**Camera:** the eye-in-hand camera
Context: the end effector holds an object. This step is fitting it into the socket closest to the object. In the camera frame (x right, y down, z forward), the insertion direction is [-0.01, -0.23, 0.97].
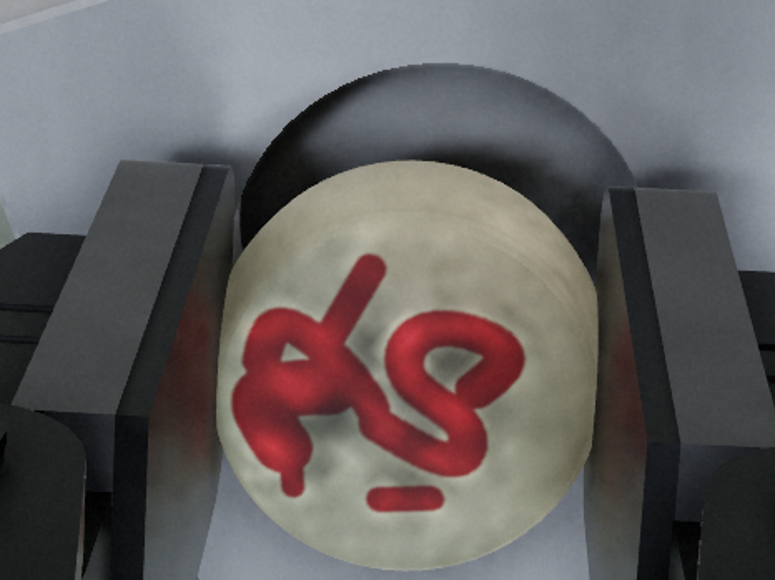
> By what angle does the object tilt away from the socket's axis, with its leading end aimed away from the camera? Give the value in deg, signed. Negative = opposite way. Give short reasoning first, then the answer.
Leading end at (411, 326)
10 mm back along its center line: (406, 396)
If it were straight, that would be at (406, 398)
The difference has a component of 1.7 px nearer to the camera
At about 15.07 px/mm, that's 1.7 / 15.07 = 0.1 mm
Its tail end leans asin(0.1 / 10) = 1° that way, so its leading end points further from the camera
Answer: +1

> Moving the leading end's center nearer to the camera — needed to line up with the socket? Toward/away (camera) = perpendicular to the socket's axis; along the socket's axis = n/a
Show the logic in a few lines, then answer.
Leading end at (411, 326), socket at (442, 263)
Gap along the axis ≈ 0.2 mm
Pushed straight in, it lands at (411, 324)
Its miss has a component of 62.3 px further from the camera
Scale that way ≈ 14.33 px/mm
Offset = 62.3 / 14.33 = 4.3 mm
Answer: Yes

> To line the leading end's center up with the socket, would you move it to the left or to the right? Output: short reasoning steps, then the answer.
Leading end at (411, 326), socket at (442, 263)
Gap along the axis ≈ 0.2 mm
Pushed straight in, it lands at (411, 324)
Its miss has a component of 26.5 px to the left
Scale that way ≈ 15.48 px/mm
Offset = 26.5 / 15.48 = 1.7 mm
Answer: Right

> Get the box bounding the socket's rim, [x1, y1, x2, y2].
[229, 63, 653, 456]

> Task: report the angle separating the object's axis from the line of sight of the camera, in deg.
25

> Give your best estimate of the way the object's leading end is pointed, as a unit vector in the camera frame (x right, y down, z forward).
[-0.02, -0.22, 0.98]
